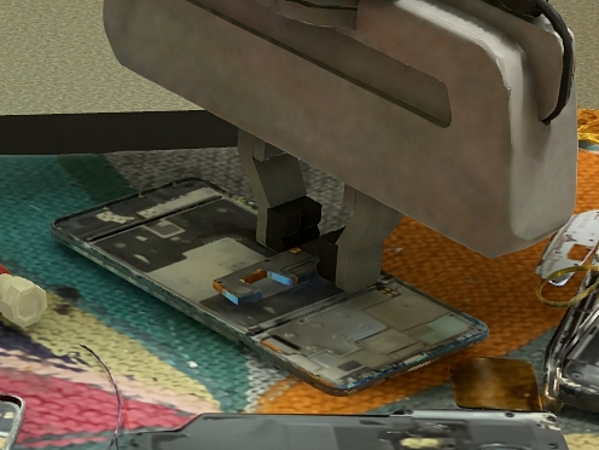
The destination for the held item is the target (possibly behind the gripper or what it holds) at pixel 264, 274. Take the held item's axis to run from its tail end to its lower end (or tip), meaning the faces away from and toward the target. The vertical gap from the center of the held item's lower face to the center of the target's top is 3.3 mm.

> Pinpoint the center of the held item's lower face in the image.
(293, 269)

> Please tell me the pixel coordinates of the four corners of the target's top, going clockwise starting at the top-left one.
(41, 222), (198, 171), (497, 329), (339, 392)

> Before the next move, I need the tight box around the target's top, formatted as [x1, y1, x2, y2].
[41, 171, 497, 392]

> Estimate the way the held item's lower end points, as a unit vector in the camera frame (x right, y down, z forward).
[-0.04, 0.90, 0.44]

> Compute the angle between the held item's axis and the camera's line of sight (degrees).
62°

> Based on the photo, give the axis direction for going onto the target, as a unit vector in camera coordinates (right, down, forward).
[-0.06, 0.91, 0.42]

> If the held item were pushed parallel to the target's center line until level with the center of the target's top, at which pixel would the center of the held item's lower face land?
(292, 278)

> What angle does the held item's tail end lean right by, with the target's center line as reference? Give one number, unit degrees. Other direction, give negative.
-1

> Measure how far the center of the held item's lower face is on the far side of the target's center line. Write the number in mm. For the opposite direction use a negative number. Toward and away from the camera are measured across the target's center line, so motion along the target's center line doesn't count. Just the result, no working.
-1.2

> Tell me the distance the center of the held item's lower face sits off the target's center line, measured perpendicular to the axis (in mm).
10.3 mm
